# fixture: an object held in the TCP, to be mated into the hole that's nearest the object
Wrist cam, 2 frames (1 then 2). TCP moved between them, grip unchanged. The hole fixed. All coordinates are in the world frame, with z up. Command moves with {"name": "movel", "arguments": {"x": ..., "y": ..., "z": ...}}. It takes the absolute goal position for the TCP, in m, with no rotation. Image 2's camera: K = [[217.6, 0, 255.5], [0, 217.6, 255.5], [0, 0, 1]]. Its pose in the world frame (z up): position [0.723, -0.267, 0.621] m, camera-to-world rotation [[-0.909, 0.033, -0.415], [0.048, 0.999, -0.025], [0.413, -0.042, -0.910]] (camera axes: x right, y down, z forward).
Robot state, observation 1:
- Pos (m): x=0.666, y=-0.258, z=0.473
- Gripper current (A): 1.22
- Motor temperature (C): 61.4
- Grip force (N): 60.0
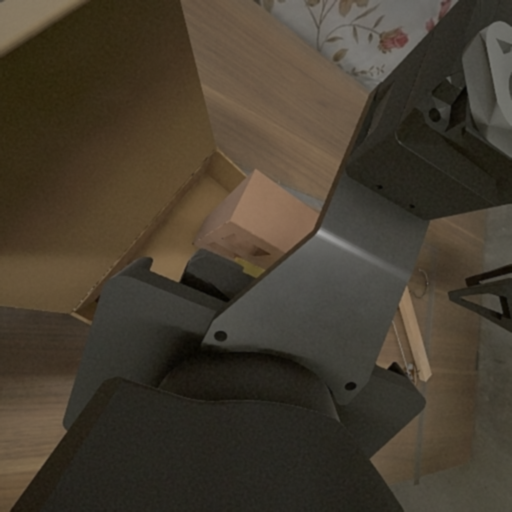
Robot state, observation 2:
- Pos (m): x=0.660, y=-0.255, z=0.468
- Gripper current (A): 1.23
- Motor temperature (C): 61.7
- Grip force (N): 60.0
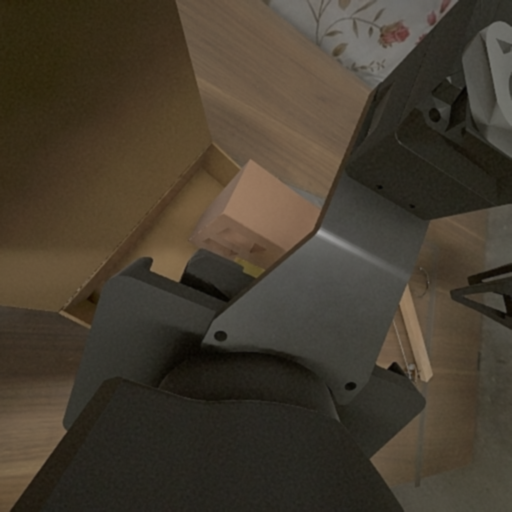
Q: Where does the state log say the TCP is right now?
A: x=0.660, y=-0.255, z=0.468
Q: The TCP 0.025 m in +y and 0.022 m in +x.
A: {"name": "movel", "arguments": {"x": 0.682, "y": -0.230, "z": 0.468}}
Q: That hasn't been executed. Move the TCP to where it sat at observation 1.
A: {"name": "movel", "arguments": {"x": 0.666, "y": -0.258, "z": 0.473}}
